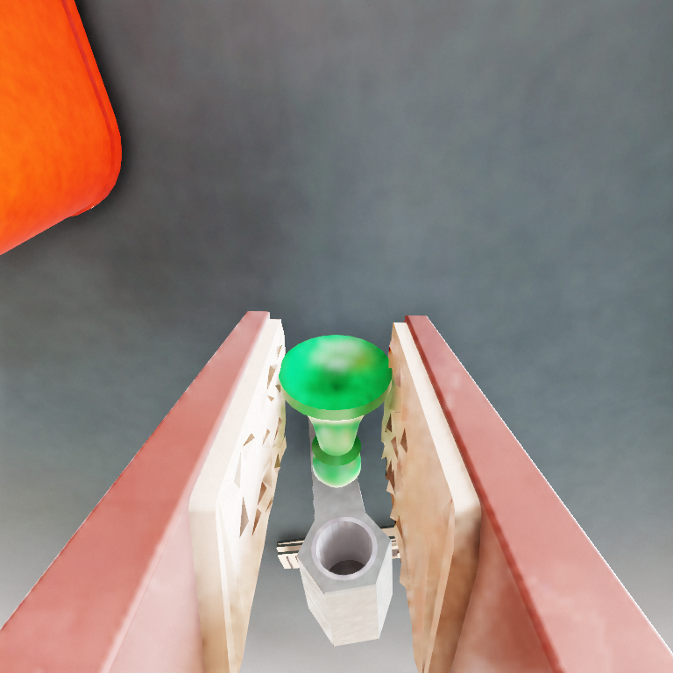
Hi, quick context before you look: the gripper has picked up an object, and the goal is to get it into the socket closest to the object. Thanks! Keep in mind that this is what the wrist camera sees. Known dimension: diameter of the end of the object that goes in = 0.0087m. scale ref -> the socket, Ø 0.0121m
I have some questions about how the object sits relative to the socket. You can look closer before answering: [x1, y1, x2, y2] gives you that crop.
[180, 280, 550, 650]
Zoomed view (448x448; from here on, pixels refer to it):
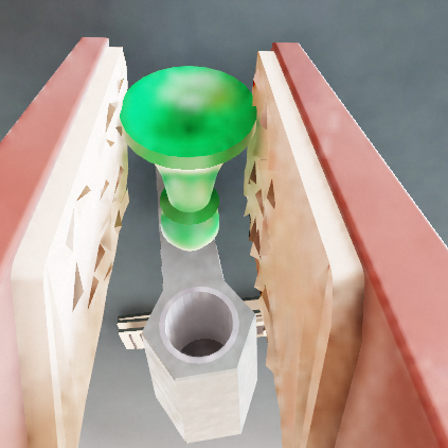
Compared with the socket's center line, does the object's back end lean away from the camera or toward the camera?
toward
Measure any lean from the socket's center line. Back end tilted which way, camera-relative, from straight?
Toward the camera.
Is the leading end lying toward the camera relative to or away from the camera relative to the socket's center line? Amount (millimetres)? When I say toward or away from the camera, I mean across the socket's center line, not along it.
0 mm
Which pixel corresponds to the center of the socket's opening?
(198, 322)
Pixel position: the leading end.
(189, 237)
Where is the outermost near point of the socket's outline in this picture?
(203, 356)
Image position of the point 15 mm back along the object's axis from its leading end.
(189, 169)
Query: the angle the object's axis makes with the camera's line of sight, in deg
35
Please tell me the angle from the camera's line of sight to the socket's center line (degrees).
31
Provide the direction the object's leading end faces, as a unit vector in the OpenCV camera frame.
[0.01, 0.80, 0.59]
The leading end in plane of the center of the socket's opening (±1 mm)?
no
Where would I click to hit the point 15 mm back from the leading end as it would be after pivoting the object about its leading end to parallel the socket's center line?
(181, 165)
